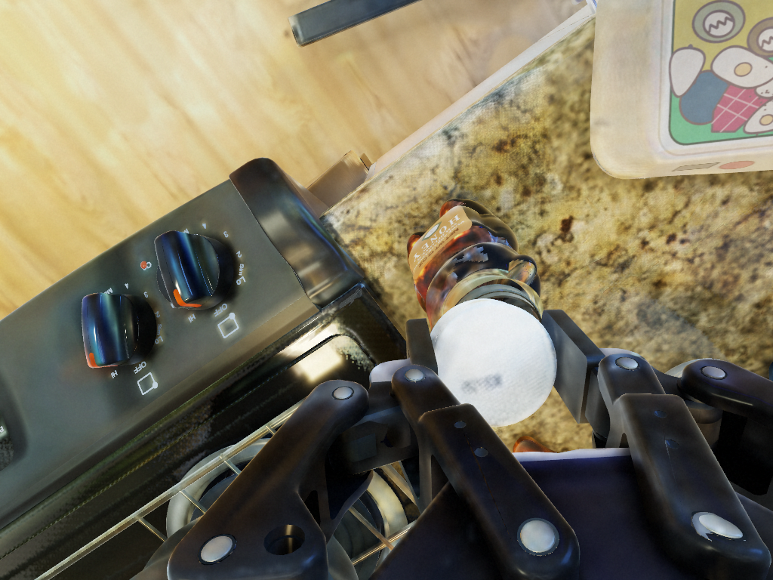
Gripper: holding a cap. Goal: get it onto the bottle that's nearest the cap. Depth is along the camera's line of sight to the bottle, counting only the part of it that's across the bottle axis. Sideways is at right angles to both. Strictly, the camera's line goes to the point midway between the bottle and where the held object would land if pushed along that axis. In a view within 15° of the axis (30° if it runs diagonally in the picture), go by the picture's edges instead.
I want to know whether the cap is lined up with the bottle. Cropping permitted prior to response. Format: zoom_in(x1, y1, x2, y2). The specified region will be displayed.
zoom_in(390, 240, 620, 470)
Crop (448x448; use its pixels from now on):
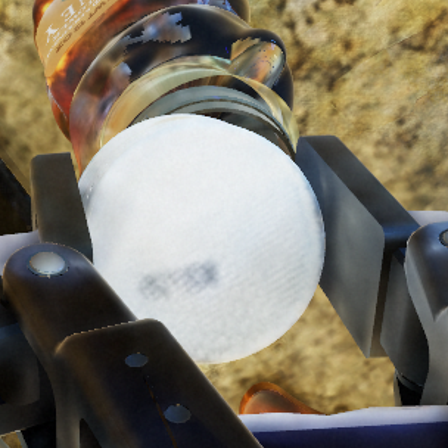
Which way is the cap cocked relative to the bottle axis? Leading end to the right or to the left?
left
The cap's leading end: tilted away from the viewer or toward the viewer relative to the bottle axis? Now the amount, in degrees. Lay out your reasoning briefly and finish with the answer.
Leading end at (181, 226)
10 mm back along its center line: (193, 235)
If it were straight, that would be at (192, 253)
The difference has a component of 14.8 px toward the viewer
At about 5.14 px/mm, that's 14.8 / 5.14 = 2.9 mm
Its rear end leans asin(2.9 / 10) = 17° that way, so its leading end points away from the viewer
Answer: away, 17°
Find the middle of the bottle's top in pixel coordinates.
(213, 188)
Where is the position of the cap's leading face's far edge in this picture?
(231, 326)
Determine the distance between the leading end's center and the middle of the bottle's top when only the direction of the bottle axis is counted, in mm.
10.0 mm
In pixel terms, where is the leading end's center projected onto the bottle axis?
(225, 212)
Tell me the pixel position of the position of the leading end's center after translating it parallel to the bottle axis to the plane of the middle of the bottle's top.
(171, 201)
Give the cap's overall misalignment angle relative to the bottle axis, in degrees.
19°
